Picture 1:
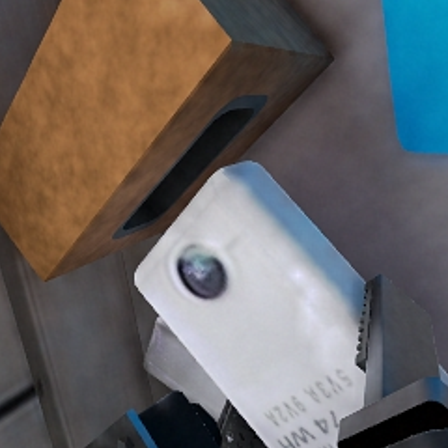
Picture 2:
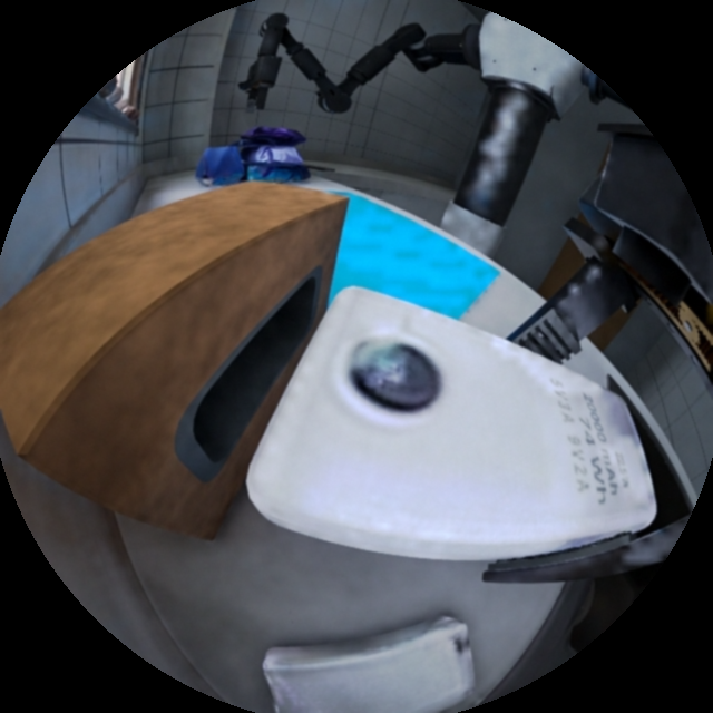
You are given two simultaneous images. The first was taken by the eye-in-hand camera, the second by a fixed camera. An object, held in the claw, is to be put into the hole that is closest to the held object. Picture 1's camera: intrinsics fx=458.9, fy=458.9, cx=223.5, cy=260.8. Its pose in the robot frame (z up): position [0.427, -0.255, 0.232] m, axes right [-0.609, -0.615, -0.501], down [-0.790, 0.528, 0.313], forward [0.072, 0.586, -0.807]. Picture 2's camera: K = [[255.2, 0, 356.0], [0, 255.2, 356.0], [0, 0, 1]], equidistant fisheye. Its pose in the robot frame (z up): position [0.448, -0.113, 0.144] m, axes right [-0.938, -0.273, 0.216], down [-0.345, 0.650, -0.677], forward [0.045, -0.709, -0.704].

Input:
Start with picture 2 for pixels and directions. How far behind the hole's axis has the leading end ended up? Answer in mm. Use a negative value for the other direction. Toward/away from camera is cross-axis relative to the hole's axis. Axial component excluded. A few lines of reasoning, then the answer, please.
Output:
Picture 2: leading end at (298,380), hole at (269,356)
Picture 1: leading end at (184,218), hole at (185,173)
Let g be the gap along the axis, d the offset away from picture 2's camera, and s the offset downward in picture 2
s ≈ 3.1 mm
In picture 2 it looks 9.3 mm out along the axis: 0.93 g + 0.36 d - 0.01 s = 9.3
In picture 1 it looks -10.7 mm across the axis (right is positive): 0.94 d - 0.34 s = -10.7
Solving: g = 14.0 mm, d = -10.3 mm
Answer: -10.3
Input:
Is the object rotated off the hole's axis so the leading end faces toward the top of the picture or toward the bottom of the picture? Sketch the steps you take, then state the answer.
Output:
Leading end at (298,380)
50 mm back along its center line: (472,432)
If it were straight, that would be at (472,441)
The difference has a component of 9.1 px toward the top of the picture
At about 3.59 px/mm, that's 9.1 / 3.59 = 2.5 mm
Its rear end leans asin(2.5 / 50) = 3° that way, so its leading end points toward the bottom of the picture
Answer: Down
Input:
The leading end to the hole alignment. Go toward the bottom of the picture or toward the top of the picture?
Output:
Up
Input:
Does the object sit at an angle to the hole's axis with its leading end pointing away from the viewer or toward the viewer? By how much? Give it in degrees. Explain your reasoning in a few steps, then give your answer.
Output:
Leading end at (298,380)
50 mm back along its center line: (472,432)
If it were straight, that would be at (472,441)
The difference has a component of 2.9 px away from the viewer
At about 1.62 px/mm, that's 2.9 / 1.62 = 1.8 mm
Its rear end leans asin(1.8 / 50) = 2° that way, so its leading end points toward the viewer
Answer: Toward, 2 degrees
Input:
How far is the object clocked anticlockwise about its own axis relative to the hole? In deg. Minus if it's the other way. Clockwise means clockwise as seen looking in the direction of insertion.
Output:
1
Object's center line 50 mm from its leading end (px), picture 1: (269,317)
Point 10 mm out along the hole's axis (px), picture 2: (297,368)
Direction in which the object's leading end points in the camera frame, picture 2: [-0.95, -0.30, 0.00]
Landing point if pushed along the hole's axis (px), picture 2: (253,361)
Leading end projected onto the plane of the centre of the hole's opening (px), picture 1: (163,190)
